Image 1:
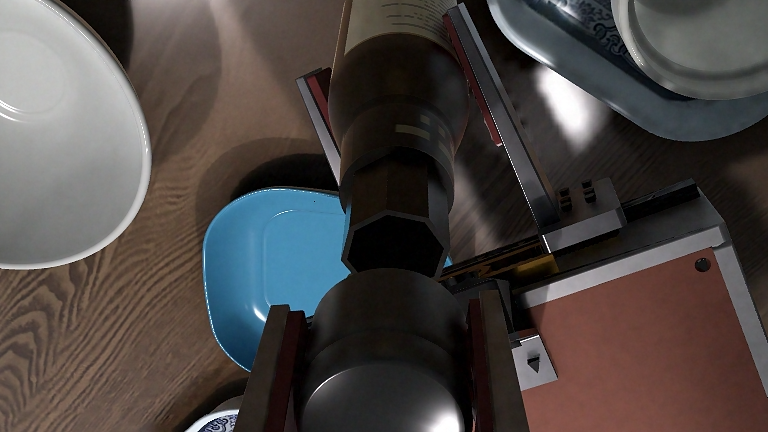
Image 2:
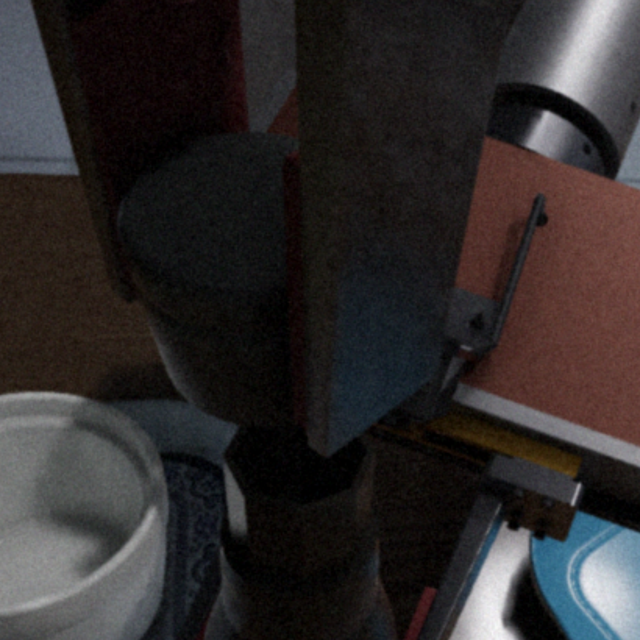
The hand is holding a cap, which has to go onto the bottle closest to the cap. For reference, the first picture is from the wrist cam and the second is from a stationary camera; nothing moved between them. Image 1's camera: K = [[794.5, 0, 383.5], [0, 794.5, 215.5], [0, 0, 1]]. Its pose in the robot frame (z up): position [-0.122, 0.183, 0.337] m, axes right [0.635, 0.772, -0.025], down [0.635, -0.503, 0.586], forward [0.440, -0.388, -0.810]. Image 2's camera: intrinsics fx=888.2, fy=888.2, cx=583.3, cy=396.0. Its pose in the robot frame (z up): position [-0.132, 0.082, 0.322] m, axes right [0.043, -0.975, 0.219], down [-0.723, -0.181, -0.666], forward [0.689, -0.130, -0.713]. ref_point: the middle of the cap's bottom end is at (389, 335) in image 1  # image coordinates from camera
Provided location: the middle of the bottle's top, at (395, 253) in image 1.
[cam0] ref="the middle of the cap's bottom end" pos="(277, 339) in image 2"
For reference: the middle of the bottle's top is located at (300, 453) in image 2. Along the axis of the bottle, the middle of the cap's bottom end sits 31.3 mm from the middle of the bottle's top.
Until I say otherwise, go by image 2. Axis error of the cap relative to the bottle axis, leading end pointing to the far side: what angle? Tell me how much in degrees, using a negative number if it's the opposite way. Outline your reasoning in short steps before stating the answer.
If it were straight, the cap would be seen about 45° from end-on
It's seen about 40° from end-on
Its back end leans 45 - 40 = 5° to the near side, so its leading end points to the far side
=> 5
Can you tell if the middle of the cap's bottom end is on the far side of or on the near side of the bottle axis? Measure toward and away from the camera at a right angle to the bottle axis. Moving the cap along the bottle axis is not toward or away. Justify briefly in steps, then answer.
Image 2: leading end at (277, 339), bottle at (300, 453)
Image 1: leading end at (389, 335), bottle at (395, 253)
Let g be the gap along the axis, d the offset away from image 2's camera, and s the offset to the right in image 2
s ≈ -3.1 mm
In image 2 it looks 17.0 mm out along the axis: 0.62 g + 0.78 d + 0.01 s = 17.0
In image 1 it looks -0.8 mm across the axis (right is positive): 0.83 d - 0.56 s = -0.8
Solving: g = 31.3 mm, d = -3.1 mm
=> near side
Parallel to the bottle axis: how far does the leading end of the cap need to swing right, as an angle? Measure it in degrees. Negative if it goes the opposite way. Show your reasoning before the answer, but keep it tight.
Leading end at (277, 339)
20 mm back along its center line: (255, 242)
If it were straight, that would be at (273, 232)
The difference has a component of 18.2 px left
At about 8.07 px/mm, that's 18.2 / 8.07 = 2.3 mm
Its back end leans asin(2.3 / 20) = 7° that way, so its leading end points right
=> -7
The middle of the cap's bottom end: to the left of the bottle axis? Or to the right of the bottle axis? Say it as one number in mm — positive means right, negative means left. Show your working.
Leading end at (277, 339), bottle at (300, 453)
Gap along the axis ≈ 31.3 mm
Pushed straight on, it lands at (282, 467)
Its miss has a component of 18.7 px left
Scale that way ≈ 6.0 px/mm
Offset = 18.7 / 6.0 = 3.1 mm
=> -3.1
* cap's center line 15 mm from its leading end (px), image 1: (386, 384)
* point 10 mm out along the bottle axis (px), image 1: (394, 281)
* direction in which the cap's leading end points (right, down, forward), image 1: [0.04, -0.46, 0.89]
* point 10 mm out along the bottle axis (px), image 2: (300, 416)
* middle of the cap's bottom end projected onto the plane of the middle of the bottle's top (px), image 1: (392, 239)
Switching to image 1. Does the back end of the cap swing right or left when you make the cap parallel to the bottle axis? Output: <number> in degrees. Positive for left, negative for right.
-1
